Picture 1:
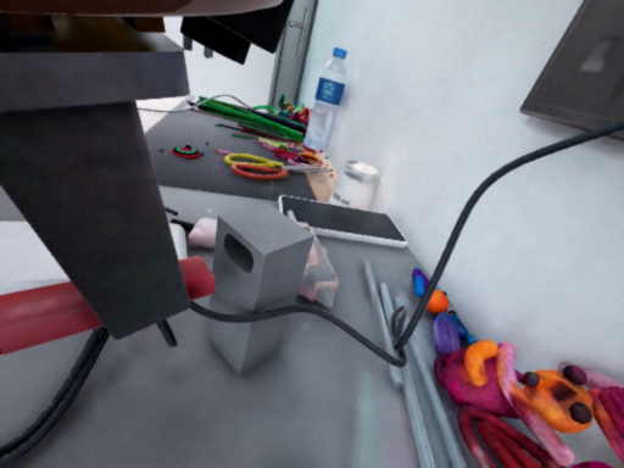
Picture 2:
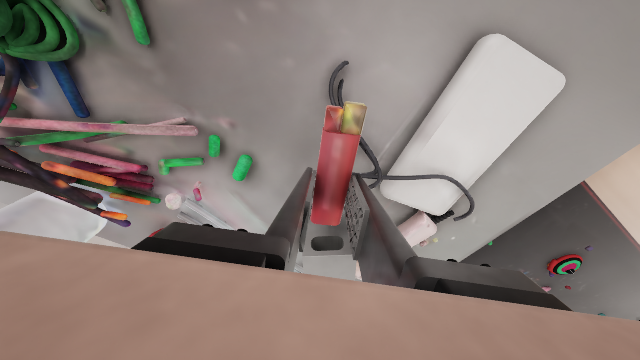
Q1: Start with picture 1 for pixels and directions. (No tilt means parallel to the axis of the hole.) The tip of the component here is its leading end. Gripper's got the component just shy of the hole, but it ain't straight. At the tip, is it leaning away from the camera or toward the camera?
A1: Toward
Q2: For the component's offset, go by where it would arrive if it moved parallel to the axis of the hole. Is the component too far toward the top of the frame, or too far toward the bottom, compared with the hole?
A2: Too far toward the bottom
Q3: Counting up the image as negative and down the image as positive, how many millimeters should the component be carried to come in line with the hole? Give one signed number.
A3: -4.5 mm
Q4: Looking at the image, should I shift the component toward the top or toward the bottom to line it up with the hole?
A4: Shift it toward the top of the image.
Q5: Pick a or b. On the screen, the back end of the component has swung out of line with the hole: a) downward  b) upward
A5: b
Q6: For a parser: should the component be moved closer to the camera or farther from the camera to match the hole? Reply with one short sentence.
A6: It should be moved closer to the camera.
